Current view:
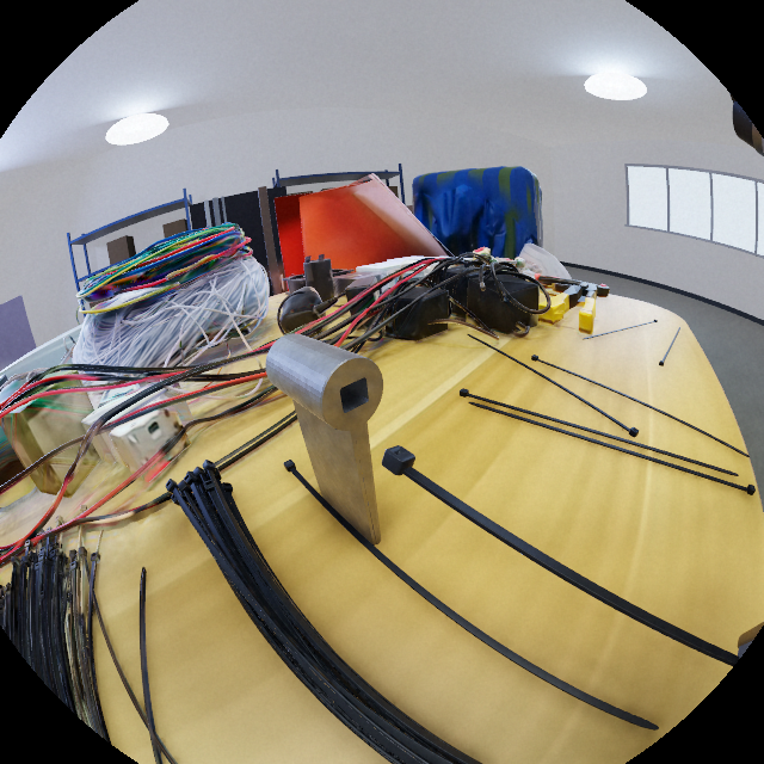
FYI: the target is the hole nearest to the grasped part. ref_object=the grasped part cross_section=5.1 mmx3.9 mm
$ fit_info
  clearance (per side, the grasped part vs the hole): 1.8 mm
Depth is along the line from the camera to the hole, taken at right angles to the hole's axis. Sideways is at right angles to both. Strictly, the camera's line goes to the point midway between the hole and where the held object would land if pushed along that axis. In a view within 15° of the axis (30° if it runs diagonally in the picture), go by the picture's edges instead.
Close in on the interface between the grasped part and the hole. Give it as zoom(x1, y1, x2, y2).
zoom(280, 290, 550, 560)
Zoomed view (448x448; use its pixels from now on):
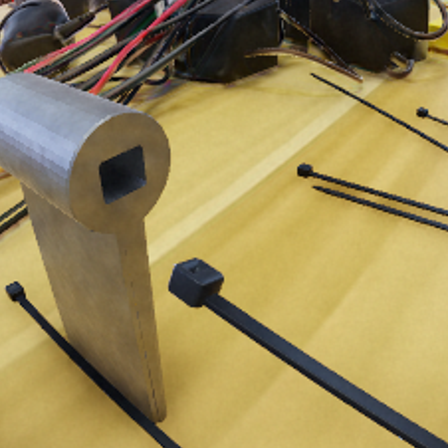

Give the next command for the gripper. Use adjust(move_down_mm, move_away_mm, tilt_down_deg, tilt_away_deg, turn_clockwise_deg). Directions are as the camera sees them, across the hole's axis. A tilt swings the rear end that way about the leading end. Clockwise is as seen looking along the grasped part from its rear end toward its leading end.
adjust(-8.0, 2.1, -4, -7, -20)

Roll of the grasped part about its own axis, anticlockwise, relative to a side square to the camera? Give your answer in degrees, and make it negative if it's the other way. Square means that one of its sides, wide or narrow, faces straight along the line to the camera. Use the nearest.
+34
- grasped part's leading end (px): [180, 271]
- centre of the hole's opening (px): [123, 174]
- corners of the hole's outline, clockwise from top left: [97, 163], [142, 143], [147, 184], [104, 206]
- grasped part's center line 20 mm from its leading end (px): [307, 359]
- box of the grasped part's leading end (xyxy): [163, 255, 197, 288]
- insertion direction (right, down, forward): [-0.67, -0.28, 0.69]
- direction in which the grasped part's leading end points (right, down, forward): [-0.70, -0.39, 0.60]
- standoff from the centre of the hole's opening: 2.06 cm
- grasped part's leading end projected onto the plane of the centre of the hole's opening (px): [89, 213]
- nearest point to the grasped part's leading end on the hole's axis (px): [218, 223]
